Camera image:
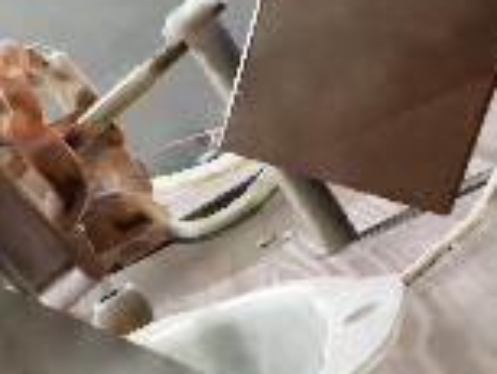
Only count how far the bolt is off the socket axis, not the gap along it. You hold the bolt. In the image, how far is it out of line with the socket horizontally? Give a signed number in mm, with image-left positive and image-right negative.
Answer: -1.9 mm
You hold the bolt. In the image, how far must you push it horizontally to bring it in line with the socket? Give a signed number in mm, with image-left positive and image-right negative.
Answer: +1.9 mm
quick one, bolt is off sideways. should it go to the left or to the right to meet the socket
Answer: to the left
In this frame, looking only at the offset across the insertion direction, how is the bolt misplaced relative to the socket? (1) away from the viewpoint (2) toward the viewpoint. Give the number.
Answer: 1
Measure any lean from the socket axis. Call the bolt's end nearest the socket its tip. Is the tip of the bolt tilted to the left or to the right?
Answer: The tip is tilted to the right.
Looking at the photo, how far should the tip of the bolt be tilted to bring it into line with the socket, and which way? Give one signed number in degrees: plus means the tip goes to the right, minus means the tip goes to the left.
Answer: -3°
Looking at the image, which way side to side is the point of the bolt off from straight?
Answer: Right
